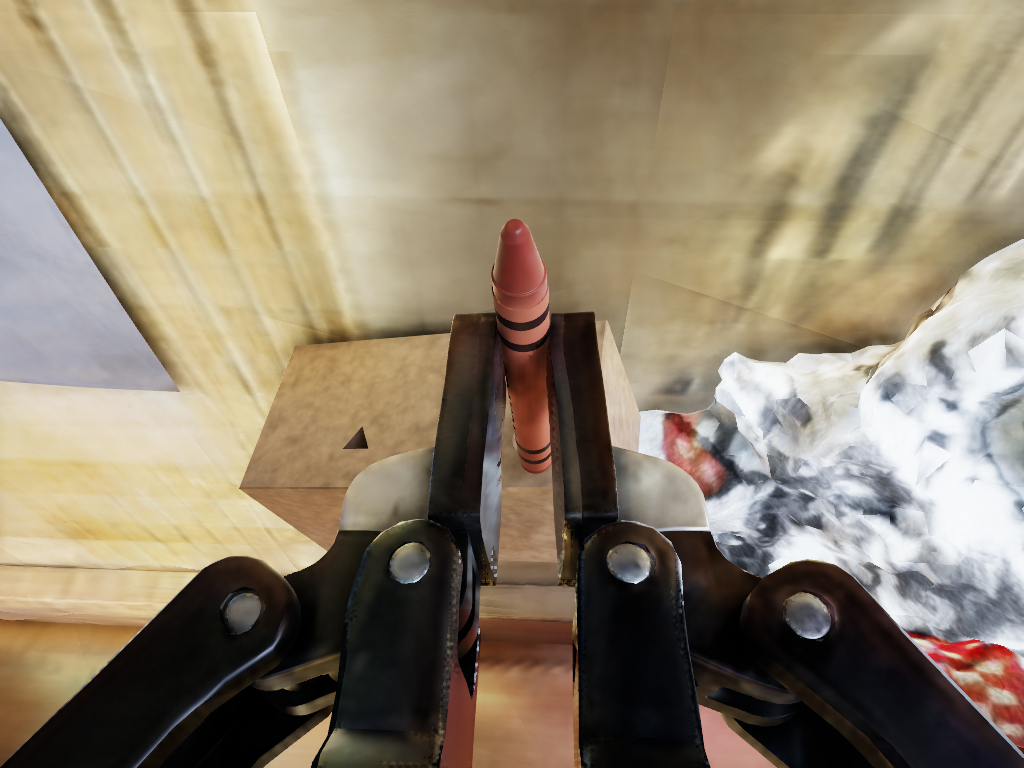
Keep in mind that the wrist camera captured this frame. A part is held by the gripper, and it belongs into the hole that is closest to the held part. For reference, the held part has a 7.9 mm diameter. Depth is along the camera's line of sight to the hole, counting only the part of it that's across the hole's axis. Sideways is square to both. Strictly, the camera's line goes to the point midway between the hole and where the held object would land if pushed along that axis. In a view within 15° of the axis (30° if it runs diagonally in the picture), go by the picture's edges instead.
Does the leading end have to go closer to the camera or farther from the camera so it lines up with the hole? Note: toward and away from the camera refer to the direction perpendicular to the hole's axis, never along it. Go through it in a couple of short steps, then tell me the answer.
Leading end at (536, 459), hole at (530, 436)
Gap along the axis ≈ 3.5 mm
Pushed straight in, it lands at (540, 466)
Its miss has a component of 29.9 px closer to the camera
Scale that way ≈ 3.5 px/mm
Offset = 29.9 / 3.5 = 8.5 mm
Final answer: farther
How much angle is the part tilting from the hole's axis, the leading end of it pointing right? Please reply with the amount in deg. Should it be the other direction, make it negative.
-9
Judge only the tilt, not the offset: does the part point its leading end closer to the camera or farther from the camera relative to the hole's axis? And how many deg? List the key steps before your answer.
Leading end at (536, 459)
50 mm back along its center line: (526, 360)
If it were straight, that would be at (453, 326)
The difference has a component of 57.3 px closer to the camera
At about 4.24 px/mm, that's 57.3 / 4.24 = 13.5 mm
Its back end leans asin(13.5 / 50) = 16° that way, so its leading end points farther from the camera
Final answer: 16° farther
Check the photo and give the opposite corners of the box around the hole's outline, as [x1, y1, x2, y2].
[512, 420, 549, 453]
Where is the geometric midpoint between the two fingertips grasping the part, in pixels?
(526, 350)
